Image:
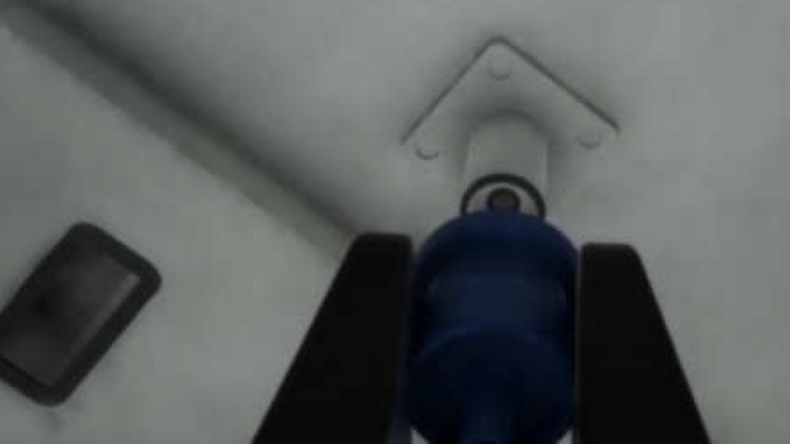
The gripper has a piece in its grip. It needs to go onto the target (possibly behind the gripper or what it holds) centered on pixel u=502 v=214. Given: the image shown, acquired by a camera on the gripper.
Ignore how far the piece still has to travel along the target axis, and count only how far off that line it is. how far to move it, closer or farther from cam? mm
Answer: farther, 7.6 mm
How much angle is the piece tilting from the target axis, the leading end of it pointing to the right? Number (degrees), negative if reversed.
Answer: -0.4
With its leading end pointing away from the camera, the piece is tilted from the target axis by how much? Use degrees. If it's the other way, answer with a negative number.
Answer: -0.8
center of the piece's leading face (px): (498, 282)
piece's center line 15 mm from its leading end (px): (490, 395)
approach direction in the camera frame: [0.06, -0.40, 0.92]
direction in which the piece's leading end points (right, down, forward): [0.06, -0.41, 0.91]
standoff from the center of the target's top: 25.0 mm
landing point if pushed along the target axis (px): (510, 145)
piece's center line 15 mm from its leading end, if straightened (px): (489, 392)
